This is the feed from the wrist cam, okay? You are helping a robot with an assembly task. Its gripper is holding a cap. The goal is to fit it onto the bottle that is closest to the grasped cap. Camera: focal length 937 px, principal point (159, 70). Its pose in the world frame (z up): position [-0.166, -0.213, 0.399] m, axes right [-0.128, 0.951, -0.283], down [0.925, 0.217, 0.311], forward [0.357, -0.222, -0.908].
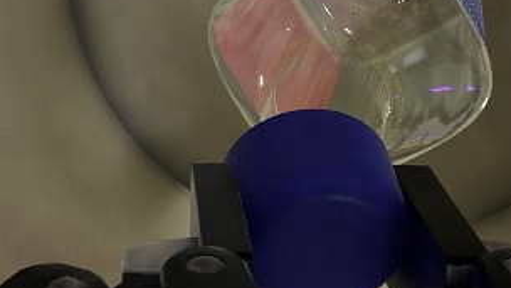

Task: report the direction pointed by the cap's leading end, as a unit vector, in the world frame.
[-0.19, -0.32, -0.93]

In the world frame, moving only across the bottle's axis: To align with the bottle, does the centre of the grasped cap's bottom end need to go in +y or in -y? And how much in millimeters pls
0 mm

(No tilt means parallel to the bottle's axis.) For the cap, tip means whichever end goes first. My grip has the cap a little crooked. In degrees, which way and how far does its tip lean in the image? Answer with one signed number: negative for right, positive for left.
20°

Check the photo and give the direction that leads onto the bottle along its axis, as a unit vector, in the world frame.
[0.00, 0.00, -1.00]

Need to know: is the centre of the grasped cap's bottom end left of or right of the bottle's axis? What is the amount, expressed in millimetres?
0 mm

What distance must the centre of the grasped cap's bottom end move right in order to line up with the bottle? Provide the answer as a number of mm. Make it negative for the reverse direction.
0

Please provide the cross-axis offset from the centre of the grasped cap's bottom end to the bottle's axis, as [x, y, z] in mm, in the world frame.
[0.1, -0.2, 0.0]

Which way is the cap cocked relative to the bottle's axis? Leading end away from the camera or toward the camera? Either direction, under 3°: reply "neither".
Toward

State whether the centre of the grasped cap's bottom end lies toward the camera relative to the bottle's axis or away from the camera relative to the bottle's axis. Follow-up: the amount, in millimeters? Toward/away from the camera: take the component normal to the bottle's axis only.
0 mm

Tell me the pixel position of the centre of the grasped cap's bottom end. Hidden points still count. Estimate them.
(304, 178)

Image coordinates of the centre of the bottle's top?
(320, 127)

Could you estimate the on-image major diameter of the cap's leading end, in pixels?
172 px

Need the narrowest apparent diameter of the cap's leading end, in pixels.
132 px

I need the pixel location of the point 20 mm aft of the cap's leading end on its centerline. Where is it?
(323, 254)

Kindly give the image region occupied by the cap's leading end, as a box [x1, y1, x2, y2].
[218, 107, 389, 242]

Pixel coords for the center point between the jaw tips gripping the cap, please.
(305, 212)

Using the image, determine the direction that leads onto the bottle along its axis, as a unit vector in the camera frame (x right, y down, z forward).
[0.28, -0.31, 0.91]

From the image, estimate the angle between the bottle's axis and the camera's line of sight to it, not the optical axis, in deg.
23°

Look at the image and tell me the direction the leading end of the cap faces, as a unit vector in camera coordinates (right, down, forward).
[-0.02, -0.53, 0.85]

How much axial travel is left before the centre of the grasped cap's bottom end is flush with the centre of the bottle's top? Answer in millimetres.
26 mm

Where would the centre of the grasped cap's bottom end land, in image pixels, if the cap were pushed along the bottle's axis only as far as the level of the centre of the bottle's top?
(322, 126)

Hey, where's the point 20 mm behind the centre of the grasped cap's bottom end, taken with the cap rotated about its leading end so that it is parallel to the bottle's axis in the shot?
(286, 229)
